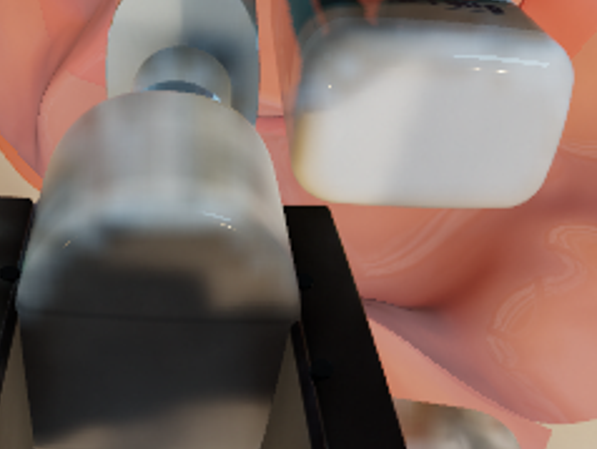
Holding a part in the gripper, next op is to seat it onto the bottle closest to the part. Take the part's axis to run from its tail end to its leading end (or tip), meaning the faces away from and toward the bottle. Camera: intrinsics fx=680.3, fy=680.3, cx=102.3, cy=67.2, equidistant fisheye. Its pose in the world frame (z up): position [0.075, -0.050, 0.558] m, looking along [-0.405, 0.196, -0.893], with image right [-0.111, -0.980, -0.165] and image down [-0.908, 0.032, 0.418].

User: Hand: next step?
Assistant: Swing the part's tail end 5 deg left, pivoting on its leading end. Then guide it straight on.
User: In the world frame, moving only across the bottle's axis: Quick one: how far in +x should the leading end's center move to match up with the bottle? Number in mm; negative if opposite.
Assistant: -1.7
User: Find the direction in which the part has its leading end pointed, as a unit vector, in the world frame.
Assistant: [-0.02, 0.09, -1.00]
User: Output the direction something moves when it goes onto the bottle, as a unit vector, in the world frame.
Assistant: [0.00, 0.00, -1.00]
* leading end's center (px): (155, 261)
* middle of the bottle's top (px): (176, 130)
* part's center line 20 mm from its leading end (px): (152, 389)
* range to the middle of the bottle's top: 11.1 cm
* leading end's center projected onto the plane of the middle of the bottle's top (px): (176, 121)
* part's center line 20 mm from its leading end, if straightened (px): (133, 391)
